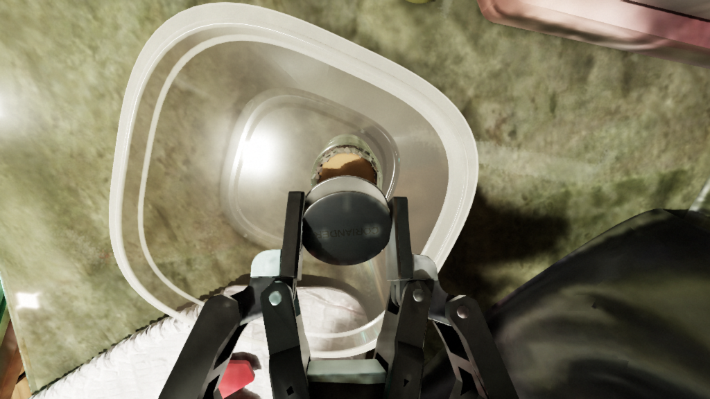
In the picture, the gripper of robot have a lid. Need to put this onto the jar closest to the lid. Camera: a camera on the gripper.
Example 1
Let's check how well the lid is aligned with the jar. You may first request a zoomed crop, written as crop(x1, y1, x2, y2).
crop(250, 90, 450, 290)
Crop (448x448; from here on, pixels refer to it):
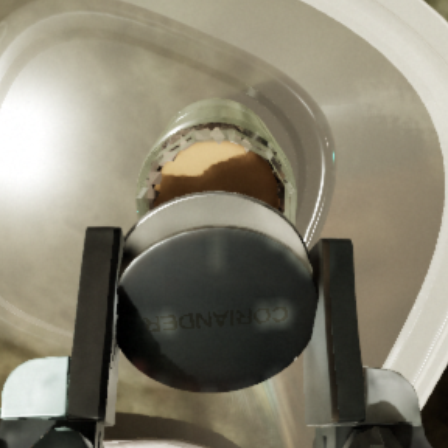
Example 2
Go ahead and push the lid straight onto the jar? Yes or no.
No. Tilt the lid's rear end 3° left and 12° to the near side, pivoting on its leading end. Shift the lid 0.9 mm right and 12.9 mm to the near side. Then push it straight on.
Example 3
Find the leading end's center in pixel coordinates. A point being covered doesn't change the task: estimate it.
[212, 279]
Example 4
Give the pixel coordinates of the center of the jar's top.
[216, 214]
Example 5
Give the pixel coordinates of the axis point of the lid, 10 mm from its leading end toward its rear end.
[214, 305]
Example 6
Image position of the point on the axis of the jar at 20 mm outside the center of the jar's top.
[217, 240]
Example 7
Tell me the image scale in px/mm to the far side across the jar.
4.2
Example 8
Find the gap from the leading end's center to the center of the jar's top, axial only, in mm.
7.9 mm
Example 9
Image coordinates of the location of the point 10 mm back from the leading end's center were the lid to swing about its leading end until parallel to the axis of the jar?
[212, 296]
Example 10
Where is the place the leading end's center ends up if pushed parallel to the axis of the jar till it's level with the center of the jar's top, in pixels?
[212, 266]
